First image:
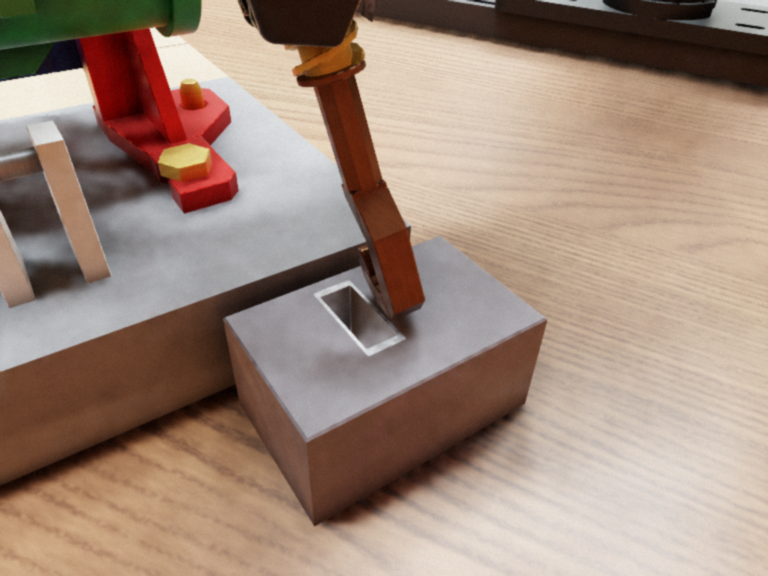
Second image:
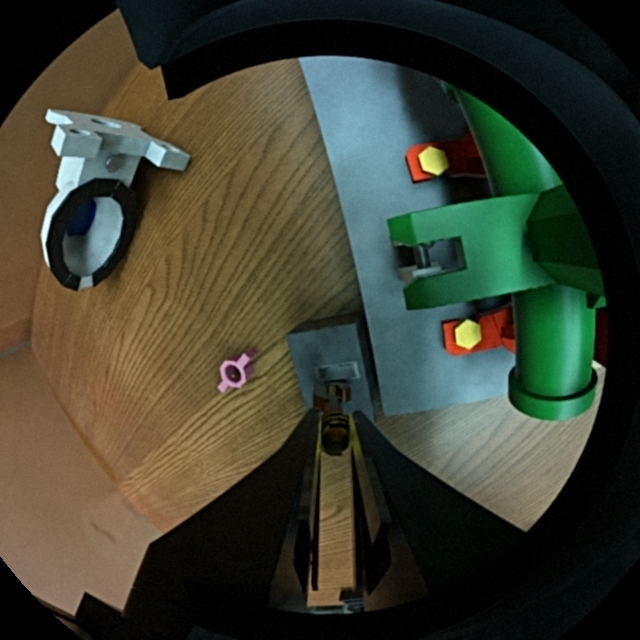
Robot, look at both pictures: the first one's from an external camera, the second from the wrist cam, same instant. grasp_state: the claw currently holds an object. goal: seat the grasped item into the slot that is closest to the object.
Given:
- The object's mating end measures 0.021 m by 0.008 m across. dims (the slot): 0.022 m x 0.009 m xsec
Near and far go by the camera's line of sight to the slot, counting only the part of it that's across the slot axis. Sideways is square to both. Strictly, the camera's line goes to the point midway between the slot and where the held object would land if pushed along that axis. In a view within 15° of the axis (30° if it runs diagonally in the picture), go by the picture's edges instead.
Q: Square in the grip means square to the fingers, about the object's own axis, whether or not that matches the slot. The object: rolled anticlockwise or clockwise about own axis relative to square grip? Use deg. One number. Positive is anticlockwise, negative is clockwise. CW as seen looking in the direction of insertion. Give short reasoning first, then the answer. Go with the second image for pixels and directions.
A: Across its leading end, its midline runs from (320, 388) to (343, 388)
Square in the fingers, that would run from (320, 388) to (343, 388)
So it's rolled about 0°
=> 0
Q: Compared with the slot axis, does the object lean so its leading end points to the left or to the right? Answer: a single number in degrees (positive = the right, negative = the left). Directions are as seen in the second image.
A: -7
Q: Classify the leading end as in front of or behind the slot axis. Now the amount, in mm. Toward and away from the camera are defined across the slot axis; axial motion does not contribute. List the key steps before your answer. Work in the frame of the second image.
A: The second image: leading end at (332, 388), slot at (336, 372)
The first image: leading end at (398, 304), slot at (357, 315)
Let g be the gap along the axis, d the offset away from the second image's camera, and s the offset to the right in the second image
s ≈ 1.4 mm
In the second image it looks 9.9 mm out along the axis: 0.44 g + 0.9 d - 0.01 s = 9.9
In the first image it looks 2.5 mm out along the axis: 0.74 g - 0.03 d + 0.67 s = 2.5
Solving: g = 2.5 mm, d = 9.8 mm
=> behind, 9.8 mm
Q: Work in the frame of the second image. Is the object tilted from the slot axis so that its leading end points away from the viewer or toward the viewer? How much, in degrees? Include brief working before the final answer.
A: Leading end at (332, 388)
50 mm back along its center line: (334, 419)
If it were straight, that would be at (309, 438)
The difference has a component of 23.5 px toward the viewer
At about 1.76 px/mm, that's 23.5 / 1.76 = 13.4 mm
Its tail end leans asin(13.4 / 50) = 16° that way, so its leading end points away from the viewer
=> away, 16 deg
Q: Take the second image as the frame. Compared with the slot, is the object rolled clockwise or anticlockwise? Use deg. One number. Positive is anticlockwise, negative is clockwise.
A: -11
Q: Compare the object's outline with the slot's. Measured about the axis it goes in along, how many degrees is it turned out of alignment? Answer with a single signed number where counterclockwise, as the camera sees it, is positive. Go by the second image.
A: -11 degrees
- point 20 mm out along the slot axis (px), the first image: (357, 249)
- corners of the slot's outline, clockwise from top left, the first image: (320, 297), (350, 285), (398, 334), (366, 349)
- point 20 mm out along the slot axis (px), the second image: (329, 387)
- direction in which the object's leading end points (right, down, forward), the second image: [0.03, -0.03, 1.00]
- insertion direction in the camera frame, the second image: [0.24, -0.23, 0.94]
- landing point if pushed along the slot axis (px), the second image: (333, 386)
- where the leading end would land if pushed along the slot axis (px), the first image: (397, 312)
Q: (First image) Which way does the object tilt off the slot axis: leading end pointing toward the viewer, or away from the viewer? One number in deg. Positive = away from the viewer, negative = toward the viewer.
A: -7
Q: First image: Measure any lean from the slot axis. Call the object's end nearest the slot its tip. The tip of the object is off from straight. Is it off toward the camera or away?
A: toward
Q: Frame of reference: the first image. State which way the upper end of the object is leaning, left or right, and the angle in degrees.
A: Left, 15 degrees
